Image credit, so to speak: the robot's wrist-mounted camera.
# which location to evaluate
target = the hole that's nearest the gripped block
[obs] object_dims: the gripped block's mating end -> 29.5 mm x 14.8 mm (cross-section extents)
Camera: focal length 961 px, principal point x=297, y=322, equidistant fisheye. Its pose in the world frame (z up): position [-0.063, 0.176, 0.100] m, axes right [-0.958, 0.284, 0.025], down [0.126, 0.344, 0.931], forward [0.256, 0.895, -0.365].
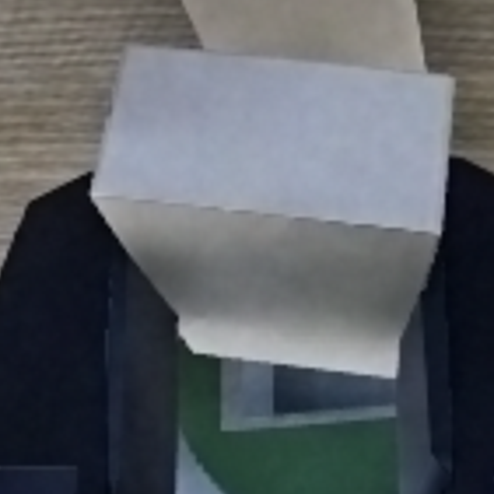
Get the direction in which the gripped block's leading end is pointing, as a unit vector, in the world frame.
[0.23, 0.96, -0.12]
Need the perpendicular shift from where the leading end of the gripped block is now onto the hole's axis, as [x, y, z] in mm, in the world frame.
[-0.5, 0.0, 0.0]
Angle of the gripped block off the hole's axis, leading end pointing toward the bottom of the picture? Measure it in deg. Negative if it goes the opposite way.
-7
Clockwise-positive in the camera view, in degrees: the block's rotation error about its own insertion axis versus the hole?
10°
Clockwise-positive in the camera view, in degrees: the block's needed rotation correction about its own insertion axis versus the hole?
-10°
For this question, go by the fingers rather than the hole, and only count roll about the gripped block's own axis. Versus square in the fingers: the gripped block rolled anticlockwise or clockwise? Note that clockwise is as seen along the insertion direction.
Clockwise
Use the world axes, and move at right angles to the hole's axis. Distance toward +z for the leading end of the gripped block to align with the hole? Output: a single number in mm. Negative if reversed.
0
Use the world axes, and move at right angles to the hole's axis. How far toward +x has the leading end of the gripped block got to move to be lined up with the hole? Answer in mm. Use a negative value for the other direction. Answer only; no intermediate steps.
0
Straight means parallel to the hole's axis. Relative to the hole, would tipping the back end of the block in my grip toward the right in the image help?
No
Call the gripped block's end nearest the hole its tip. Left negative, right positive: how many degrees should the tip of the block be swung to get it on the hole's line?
11°
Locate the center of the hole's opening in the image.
x=334, y=361
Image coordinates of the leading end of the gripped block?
x=301, y=315
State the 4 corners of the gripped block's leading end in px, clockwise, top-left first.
x=208, y=254, x=409, y=278, x=398, y=379, x=192, y=353
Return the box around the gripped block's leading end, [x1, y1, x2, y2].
[192, 254, 409, 379]
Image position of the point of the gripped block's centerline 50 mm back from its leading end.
x=278, y=177
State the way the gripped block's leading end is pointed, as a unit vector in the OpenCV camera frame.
[0.05, 0.25, 0.97]
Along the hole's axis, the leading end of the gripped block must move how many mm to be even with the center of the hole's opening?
21 mm
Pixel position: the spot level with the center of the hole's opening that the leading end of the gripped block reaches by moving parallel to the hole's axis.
x=331, y=361
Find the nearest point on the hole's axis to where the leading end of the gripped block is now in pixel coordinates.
x=304, y=315
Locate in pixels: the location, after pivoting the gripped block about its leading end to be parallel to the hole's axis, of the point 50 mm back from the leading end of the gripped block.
x=181, y=132
